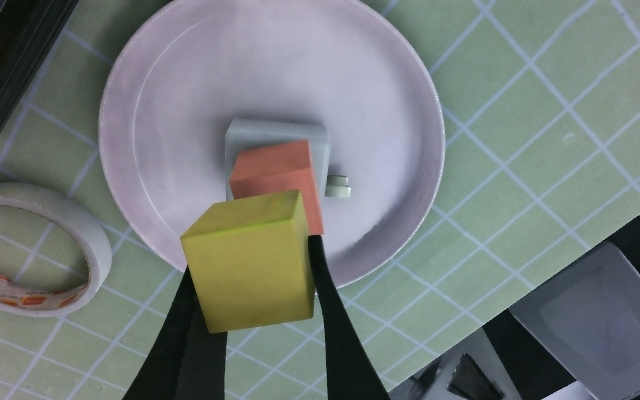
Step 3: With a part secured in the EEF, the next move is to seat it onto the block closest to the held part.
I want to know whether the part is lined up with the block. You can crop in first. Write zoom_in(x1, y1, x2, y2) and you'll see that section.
zoom_in(160, 110, 380, 330)
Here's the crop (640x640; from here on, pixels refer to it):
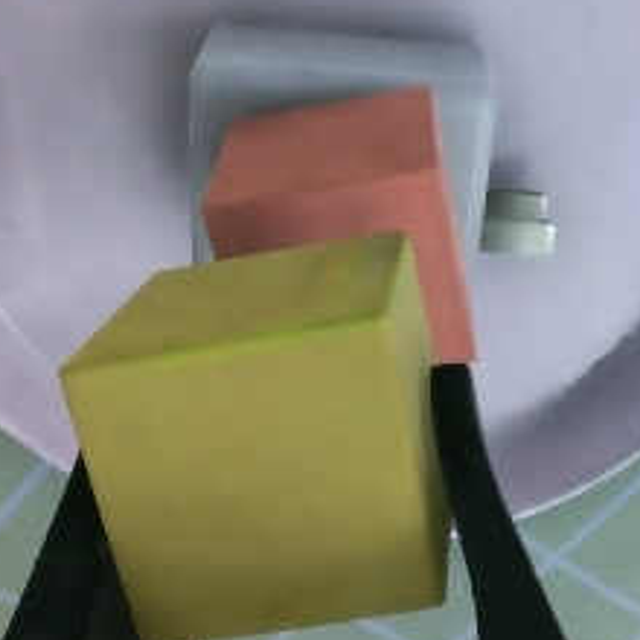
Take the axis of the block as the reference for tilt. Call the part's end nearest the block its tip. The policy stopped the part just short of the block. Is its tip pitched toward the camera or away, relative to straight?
Its tip is pitched away from the camera.
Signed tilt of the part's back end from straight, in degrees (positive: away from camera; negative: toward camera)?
-12°
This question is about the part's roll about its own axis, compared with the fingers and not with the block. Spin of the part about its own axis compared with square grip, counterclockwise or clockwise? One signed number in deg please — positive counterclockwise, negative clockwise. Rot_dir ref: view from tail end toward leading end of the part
3
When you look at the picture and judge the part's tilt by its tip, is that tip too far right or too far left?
The tip is too far right.
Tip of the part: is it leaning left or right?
Right.
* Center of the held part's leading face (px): x=308, y=368
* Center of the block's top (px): x=344, y=290
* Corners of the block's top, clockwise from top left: x=196, y=209, x=438, y=164, x=479, y=364, x=260, y=403
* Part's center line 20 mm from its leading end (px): x=282, y=432
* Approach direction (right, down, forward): [-0.05, -0.48, 0.87]
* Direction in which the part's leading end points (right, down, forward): [0.02, -0.28, 0.96]
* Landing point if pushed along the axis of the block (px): x=318, y=287
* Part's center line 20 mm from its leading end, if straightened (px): x=296, y=465
